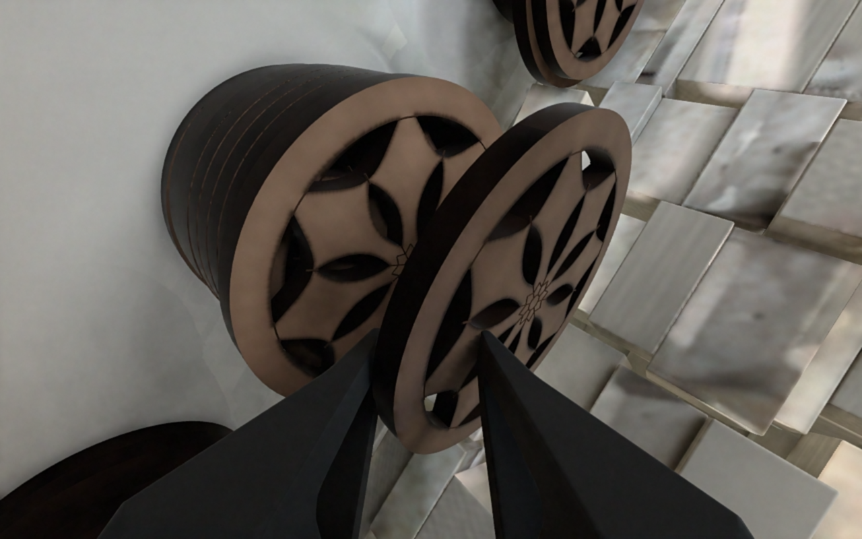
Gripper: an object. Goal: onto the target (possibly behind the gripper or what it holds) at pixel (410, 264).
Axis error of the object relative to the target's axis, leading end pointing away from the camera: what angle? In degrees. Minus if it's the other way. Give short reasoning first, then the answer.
If it were straight, the object would be seen about 67° from end-on
It's seen about 69° from end-on
Its tail end leans 69 - 67 = 2° away from the camera, so its leading end points toward the camera
Final answer: -2

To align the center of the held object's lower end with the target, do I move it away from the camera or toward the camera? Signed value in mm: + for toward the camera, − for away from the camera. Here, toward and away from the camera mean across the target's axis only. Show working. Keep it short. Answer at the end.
Leading end at [512, 290], target at [410, 264]
Gap along the axis ≈ 35.7 mm
Pushed straight on, it lands at [447, 253]
Its miss has a component of 26.0 px away from the camera
Scale that way ≈ 1.38 px/mm
Offset = 26.0 / 1.38 = 18.8 mm
Final answer: +18.8

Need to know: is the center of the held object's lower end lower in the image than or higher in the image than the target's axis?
higher

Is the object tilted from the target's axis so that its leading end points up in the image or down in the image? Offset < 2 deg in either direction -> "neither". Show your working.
Leading end at [512, 290]
10 mm back along its center line: [534, 302]
If it were straight, that would be at [534, 302]
The difference has a component of 0.4 px down in the image
At about 2.65 px/mm, that's 0.4 / 2.65 = 0.2 mm
Its tail end leans asin(0.2 / 10) = 1° that way, so its leading end points up in the image
Final answer: neither

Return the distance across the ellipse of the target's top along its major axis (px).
359

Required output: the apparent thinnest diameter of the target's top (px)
241

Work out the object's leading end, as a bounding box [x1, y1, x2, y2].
[372, 103, 606, 434]

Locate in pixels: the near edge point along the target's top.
[261, 184]

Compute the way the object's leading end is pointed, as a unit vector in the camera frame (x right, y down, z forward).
[-0.69, -0.45, 0.56]
